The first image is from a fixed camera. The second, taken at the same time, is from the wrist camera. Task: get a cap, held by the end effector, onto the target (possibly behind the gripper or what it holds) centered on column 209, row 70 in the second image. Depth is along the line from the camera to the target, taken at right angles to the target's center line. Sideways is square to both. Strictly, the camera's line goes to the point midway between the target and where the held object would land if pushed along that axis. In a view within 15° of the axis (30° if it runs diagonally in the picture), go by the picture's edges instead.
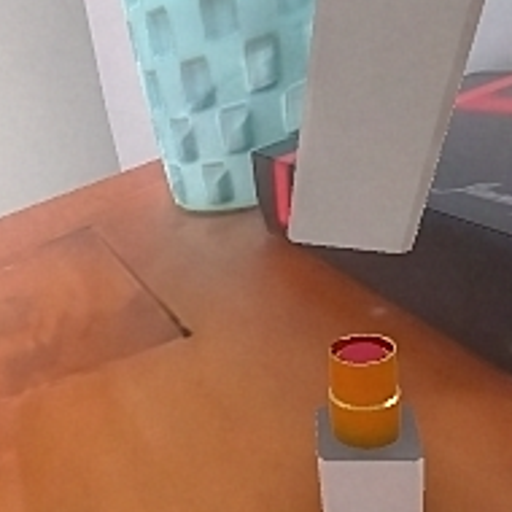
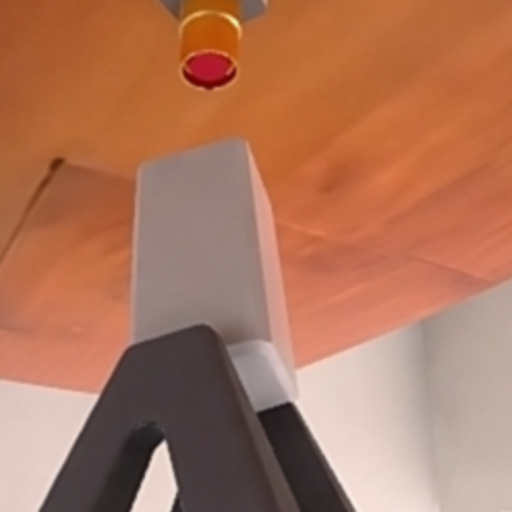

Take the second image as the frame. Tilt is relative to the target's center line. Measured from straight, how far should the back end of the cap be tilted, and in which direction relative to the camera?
15°, away from the camera
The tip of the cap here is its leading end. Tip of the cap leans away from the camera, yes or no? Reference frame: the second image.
Yes
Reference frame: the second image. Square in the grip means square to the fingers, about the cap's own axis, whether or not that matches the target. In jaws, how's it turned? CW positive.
+13°
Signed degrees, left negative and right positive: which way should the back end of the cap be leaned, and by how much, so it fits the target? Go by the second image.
-3°
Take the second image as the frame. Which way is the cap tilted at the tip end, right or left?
Left
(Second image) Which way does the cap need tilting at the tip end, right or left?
Right
